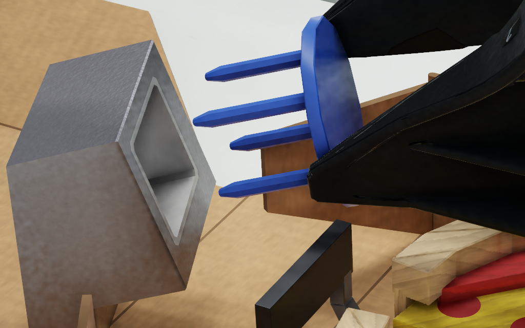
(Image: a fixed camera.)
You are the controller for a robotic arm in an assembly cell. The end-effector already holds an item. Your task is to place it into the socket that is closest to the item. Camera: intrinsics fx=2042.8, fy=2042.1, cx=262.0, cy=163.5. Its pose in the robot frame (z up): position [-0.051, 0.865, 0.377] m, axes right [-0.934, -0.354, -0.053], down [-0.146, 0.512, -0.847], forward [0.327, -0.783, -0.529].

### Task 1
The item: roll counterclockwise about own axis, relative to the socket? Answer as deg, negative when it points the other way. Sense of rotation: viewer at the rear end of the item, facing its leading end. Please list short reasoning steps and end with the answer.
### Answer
Across its leading end, its midline runs from [198, 95] to [226, 173]
Matched to the socket, that would run from [198, 95] to [226, 172]
So it's rolled about 1° clockwise
So: -1
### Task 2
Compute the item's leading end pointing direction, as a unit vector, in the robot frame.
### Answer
[0.94, 0.23, -0.23]
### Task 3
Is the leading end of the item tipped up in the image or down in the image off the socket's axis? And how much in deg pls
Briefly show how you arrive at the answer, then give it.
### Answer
Leading end at [212, 134]
30 mm back along its center line: [314, 115]
If it were straight, that would be at [311, 112]
The difference has a component of 3.4 px down in the image
At about 3.59 px/mm, that's 3.4 / 3.59 = 0.9 mm
Its rear end leans asin(0.9 / 30) = 2° that way, so its leading end points up in the image
So: up, 2°
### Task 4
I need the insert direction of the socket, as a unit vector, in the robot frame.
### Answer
[0.94, 0.19, -0.29]
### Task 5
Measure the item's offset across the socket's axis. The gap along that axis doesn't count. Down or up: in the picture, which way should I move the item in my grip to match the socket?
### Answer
down
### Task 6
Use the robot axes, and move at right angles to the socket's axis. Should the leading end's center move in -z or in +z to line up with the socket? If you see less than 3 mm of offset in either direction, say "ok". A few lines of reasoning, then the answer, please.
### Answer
Move down in the image ≈ 4.2 mm, along [-0.34, 0.41, -0.85]
Move away from the camera ≈ 2.6 mm, along [0.04, -0.89, -0.45]
z: 4.2 × -0.85 + 2.6 × -0.45 = -4.7 mm
So: -z
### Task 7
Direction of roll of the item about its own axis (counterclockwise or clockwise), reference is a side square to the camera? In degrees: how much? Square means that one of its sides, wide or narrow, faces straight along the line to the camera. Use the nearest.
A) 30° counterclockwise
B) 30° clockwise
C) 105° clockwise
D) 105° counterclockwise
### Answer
A
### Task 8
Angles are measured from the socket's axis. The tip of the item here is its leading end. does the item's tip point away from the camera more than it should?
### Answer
no
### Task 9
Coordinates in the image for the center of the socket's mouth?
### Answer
[165, 160]
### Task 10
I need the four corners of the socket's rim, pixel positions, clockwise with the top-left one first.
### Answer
[155, 81], [196, 173], [176, 240], [132, 146]
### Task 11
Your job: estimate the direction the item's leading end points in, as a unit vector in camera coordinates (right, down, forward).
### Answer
[-0.95, 0.18, 0.25]
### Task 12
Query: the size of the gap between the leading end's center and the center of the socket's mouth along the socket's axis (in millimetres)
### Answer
16.4 mm
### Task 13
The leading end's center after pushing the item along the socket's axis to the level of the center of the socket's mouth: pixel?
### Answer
[159, 146]
